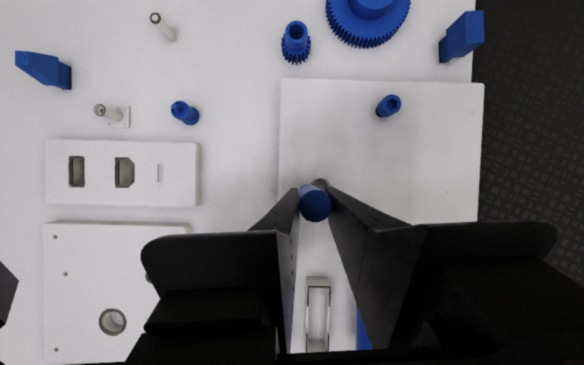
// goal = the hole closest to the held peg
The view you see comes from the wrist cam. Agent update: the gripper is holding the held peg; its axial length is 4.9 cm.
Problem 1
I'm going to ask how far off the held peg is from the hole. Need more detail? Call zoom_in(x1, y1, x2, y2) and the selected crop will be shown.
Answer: zoom_in(270, 130, 370, 230)
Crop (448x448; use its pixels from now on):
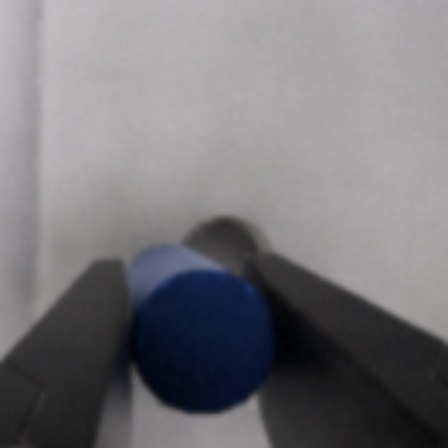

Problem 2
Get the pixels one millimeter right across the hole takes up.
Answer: 6.0

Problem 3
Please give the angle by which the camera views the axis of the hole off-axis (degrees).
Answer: 9

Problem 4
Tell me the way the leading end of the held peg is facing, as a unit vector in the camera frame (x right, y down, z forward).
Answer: [0.00, -0.05, 1.00]

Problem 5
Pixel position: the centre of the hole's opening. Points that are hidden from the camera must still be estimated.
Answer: (225, 267)

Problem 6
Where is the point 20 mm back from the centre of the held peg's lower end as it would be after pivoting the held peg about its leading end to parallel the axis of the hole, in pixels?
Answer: (179, 304)

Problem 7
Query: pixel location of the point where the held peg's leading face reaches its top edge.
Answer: (167, 243)

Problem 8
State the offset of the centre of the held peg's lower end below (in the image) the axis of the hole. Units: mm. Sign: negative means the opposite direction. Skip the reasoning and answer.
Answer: 3.9

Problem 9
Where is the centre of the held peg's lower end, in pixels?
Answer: (167, 291)

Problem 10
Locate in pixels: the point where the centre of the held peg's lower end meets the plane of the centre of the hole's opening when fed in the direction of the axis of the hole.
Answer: (167, 291)
